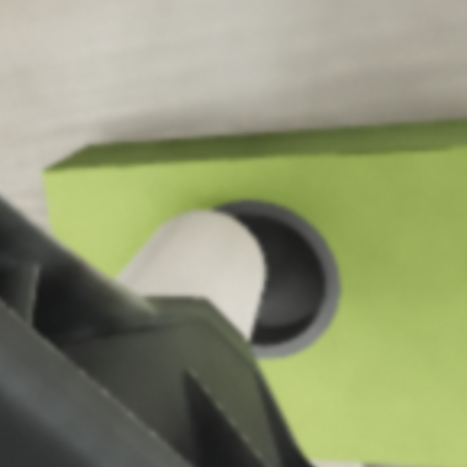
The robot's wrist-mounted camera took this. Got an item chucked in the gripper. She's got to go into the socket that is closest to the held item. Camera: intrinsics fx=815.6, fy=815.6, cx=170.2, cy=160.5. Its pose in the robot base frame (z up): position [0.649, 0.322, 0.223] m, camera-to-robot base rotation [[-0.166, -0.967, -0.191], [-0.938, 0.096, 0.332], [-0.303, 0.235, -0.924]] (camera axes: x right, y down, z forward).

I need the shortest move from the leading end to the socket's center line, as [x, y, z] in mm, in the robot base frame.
[-5.0, -10.9, 0.0]
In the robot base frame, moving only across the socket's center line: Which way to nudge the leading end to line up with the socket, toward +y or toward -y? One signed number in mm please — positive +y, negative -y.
-10.9
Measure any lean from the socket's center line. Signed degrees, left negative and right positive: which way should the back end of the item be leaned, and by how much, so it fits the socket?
-7°
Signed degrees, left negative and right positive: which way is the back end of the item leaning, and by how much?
+7°
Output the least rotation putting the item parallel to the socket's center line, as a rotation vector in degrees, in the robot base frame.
[-7, -4, 0]
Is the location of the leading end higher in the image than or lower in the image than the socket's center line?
higher
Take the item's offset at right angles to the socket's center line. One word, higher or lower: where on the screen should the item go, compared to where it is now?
lower
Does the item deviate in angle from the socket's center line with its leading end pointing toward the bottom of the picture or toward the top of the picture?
down
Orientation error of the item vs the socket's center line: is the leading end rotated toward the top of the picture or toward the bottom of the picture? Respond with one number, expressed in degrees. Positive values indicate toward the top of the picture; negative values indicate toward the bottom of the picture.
-5
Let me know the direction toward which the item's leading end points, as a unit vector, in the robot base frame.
[-0.06, 0.13, -0.99]
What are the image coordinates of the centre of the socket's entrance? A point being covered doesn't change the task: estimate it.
(254, 281)
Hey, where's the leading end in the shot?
(203, 269)
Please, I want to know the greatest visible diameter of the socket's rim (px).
142 px
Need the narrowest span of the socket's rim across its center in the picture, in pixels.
127 px
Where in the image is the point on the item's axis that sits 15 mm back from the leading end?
(193, 288)
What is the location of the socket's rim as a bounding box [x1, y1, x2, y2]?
[187, 214, 325, 346]
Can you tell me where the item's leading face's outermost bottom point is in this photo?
(202, 327)
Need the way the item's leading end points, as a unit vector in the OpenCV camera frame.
[0.19, -0.16, 0.97]
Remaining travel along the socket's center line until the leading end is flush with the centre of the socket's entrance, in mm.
3.5 mm
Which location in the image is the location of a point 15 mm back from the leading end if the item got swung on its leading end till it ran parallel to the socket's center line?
(186, 293)
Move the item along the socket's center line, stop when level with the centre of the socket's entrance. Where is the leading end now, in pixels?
(207, 264)
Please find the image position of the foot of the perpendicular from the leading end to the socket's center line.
(251, 286)
